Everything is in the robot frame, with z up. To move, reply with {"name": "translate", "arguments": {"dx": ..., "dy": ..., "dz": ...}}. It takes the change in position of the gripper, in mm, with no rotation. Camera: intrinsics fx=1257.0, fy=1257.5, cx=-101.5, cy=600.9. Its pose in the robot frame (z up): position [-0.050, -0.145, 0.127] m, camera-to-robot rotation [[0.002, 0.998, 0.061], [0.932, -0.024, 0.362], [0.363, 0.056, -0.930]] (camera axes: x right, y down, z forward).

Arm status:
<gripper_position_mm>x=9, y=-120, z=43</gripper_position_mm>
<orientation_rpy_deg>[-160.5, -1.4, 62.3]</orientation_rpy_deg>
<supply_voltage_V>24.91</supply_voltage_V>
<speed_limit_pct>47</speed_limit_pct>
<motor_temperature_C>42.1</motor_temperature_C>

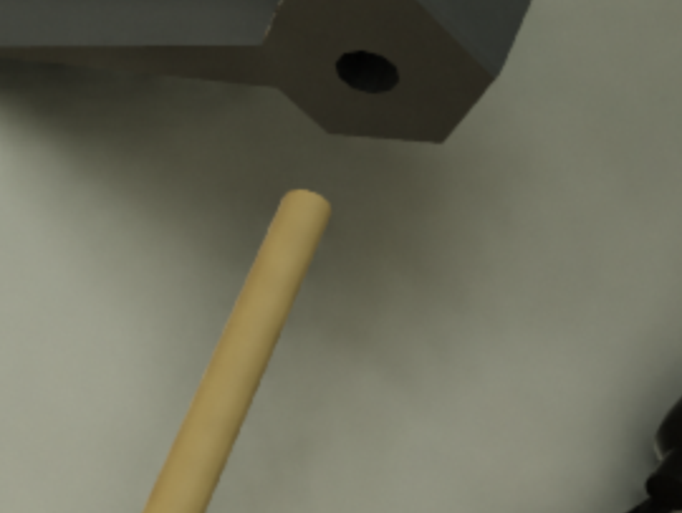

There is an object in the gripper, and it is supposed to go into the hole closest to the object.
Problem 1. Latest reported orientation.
[-160.5, -1.4, 62.3]
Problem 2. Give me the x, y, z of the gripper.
x=9, y=-120, z=43
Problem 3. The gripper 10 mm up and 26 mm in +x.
{"name": "translate", "arguments": {"dx": 26, "dy": 0, "dz": 10}}
